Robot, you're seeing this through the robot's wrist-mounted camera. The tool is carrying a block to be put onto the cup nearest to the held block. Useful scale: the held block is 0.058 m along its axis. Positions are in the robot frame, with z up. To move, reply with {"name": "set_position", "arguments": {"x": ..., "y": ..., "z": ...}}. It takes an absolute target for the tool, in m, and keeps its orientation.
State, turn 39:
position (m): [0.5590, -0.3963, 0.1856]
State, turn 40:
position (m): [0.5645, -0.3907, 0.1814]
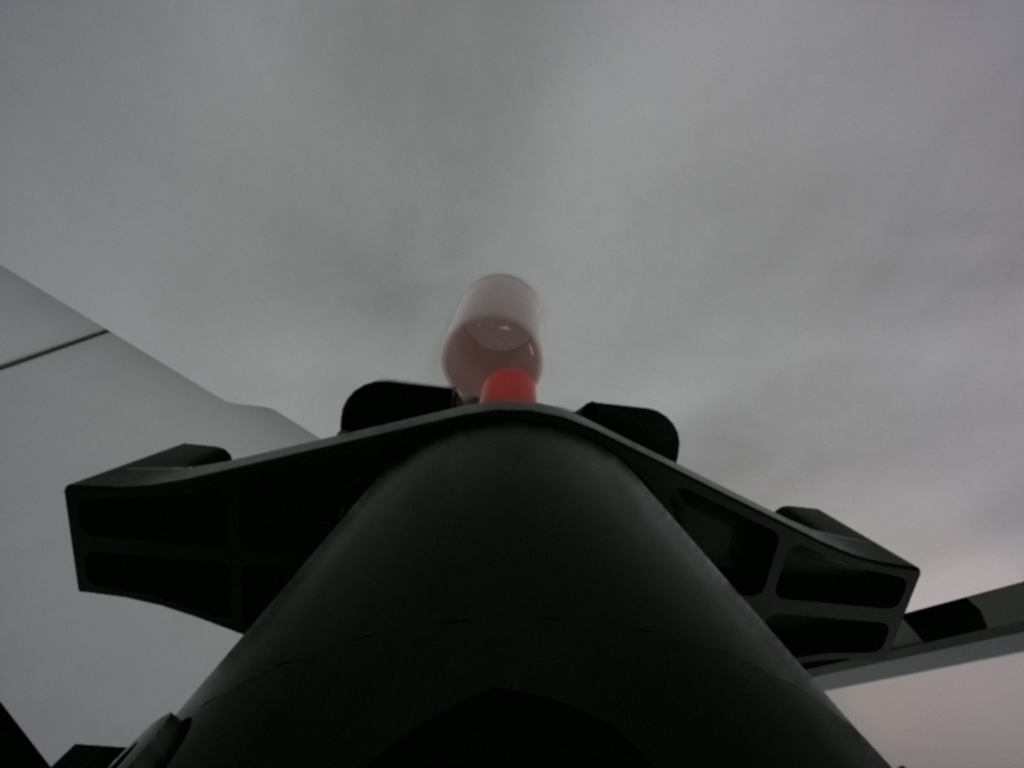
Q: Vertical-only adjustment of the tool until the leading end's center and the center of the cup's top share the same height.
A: {"name": "set_position", "arguments": {"x": 0.5645, "y": -0.3907, "z": 0.1638}}
